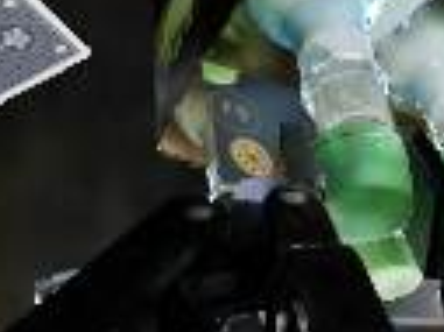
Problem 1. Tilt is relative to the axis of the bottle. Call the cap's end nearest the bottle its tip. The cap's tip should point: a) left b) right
a
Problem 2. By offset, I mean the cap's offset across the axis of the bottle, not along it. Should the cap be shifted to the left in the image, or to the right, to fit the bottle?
It should be shifted to the right.
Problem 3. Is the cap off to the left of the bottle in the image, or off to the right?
It's off to the left.
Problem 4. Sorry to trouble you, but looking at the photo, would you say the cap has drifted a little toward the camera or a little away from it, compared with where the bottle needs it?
toward
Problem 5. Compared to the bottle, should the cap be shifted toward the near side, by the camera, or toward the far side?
Toward the far side, 6.2 mm.
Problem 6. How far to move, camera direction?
6.2 mm away from the camera.
